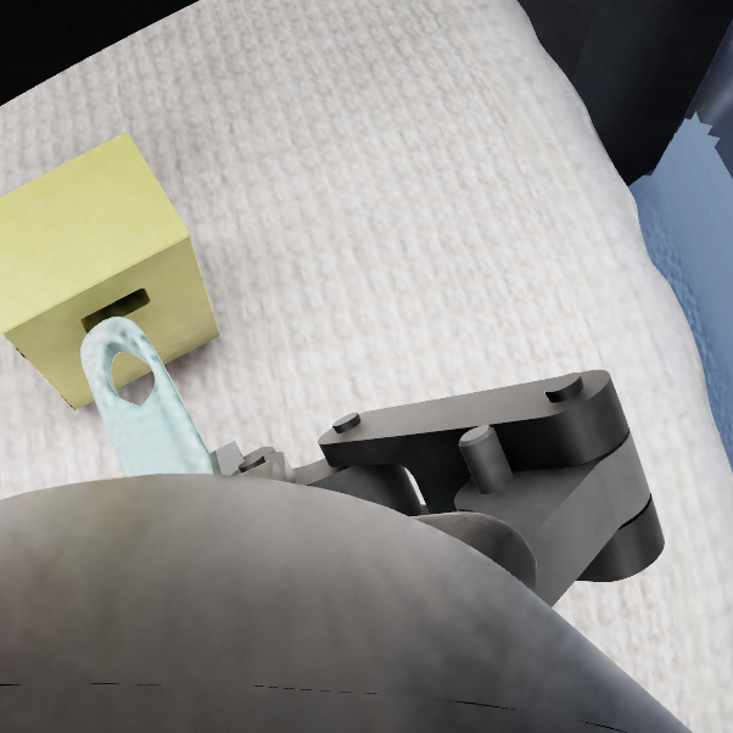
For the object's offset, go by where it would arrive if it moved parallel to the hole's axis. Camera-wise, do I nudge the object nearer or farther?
farther
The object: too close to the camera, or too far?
Too close
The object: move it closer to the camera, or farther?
Farther
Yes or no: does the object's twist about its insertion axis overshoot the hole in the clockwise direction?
No
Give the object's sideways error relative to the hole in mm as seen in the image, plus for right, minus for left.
-4.4 mm
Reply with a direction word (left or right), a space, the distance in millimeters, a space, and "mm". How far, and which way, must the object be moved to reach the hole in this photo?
right 4.4 mm
